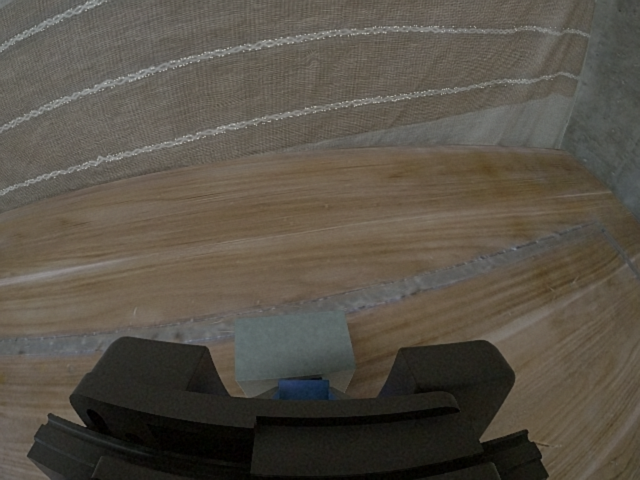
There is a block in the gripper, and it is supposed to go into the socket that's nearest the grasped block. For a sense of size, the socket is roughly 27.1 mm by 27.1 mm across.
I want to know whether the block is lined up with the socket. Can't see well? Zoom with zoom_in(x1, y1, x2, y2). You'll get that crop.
zoom_in(290, 330, 400, 440)
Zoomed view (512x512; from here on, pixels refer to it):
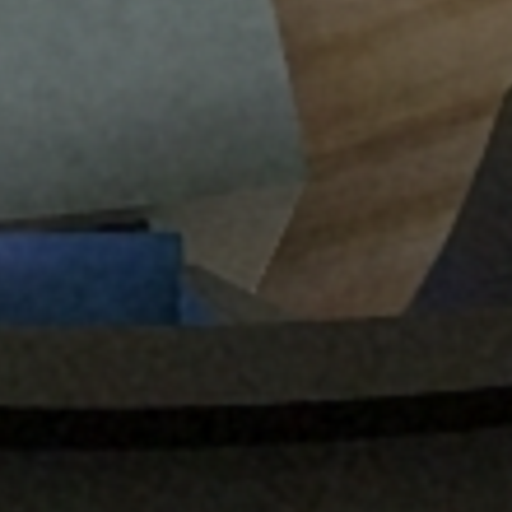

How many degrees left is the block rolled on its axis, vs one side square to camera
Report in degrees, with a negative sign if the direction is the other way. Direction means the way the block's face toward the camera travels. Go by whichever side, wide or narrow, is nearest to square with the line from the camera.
1

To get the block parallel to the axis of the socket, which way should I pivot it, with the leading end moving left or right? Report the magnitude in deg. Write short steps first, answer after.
Leading end at x=65, y=260
10 mm back along its center line: x=66, y=341
If it were straight, that would be at x=77, y=340
The difference has a component of 10.9 px left
At about 8.81 px/mm, that's 10.9 / 8.81 = 1.2 mm
Its rear end leans asin(1.2 / 10) = 7° that way, so its leading end points right
Final answer: 7 deg left

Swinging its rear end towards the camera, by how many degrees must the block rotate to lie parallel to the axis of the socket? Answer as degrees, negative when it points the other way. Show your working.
If it were straight, the block would be seen about 74° from end-on
It's seen about 75° from end-on
Its rear end leans 75 - 74 = 1° away from the camera, so its leading end points towards the camera
Final answer: 1

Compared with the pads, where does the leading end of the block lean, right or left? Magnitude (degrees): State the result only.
0 deg

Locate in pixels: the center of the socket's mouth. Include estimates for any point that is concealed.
x=58, y=259

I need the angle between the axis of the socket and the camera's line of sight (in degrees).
74

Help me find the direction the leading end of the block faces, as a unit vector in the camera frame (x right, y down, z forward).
[-0.02, -0.73, 0.68]

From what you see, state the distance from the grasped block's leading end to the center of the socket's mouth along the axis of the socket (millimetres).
4.1

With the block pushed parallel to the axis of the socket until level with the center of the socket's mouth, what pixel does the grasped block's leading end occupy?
x=61, y=227
